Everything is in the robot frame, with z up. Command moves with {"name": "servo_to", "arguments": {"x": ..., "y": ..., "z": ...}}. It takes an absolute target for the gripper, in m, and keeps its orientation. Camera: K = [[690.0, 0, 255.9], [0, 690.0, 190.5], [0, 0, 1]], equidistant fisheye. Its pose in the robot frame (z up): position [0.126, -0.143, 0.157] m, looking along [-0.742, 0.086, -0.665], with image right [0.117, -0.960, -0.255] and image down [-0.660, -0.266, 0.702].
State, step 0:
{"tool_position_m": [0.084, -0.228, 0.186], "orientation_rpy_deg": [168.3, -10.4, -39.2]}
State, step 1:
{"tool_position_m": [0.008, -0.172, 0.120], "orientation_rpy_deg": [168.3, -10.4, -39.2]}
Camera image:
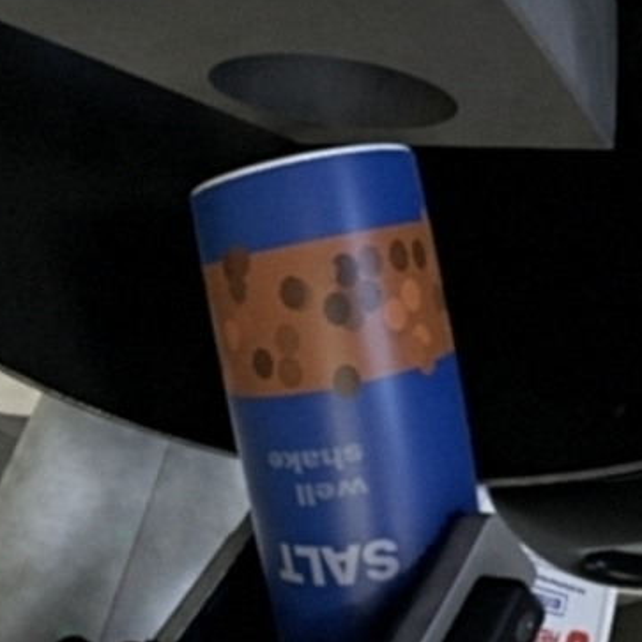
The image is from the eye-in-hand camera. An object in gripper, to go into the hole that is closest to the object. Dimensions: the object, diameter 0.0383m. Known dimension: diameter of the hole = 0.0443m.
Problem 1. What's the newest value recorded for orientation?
[168.3, -10.4, -39.2]

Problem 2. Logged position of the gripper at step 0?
[0.084, -0.228, 0.186]

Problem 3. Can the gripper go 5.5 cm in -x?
{"name": "servo_to", "arguments": {"x": -0.047, "y": -0.172, "z": 0.120}}
